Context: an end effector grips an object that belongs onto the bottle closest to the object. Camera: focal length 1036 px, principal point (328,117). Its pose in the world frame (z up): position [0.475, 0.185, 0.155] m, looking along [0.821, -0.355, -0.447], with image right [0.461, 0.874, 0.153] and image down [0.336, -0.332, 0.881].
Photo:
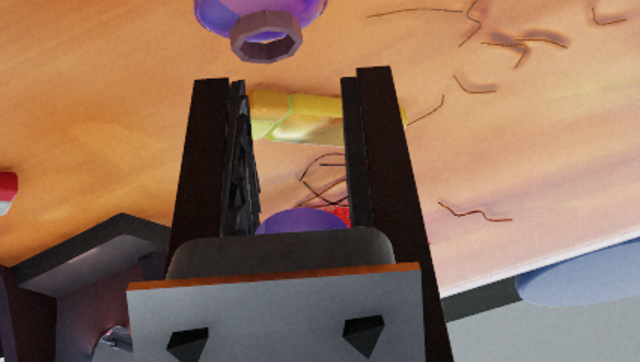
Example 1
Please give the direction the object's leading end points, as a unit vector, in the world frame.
[0.44, -0.12, -0.89]

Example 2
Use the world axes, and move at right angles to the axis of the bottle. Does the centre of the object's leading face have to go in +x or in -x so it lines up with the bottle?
-x

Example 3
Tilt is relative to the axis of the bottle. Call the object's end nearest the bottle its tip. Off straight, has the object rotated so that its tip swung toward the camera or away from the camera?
Away from the camera

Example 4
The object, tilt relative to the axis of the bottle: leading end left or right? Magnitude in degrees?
right, 4.7 degrees

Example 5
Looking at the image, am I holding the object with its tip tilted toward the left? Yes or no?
No

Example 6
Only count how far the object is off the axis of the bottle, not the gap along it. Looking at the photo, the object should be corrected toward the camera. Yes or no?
Yes

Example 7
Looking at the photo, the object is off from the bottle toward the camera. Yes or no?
No

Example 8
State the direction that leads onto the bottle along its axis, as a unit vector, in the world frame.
[0.00, 0.00, -1.00]
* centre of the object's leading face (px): (302,238)
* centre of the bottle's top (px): (267,45)
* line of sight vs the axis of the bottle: 59.0 degrees
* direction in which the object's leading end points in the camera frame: [-0.04, -0.59, 0.80]
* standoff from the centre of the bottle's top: 35.9 mm
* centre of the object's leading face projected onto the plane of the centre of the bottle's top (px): (276,66)
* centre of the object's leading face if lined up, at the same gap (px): (293,222)
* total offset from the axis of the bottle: 8.2 mm
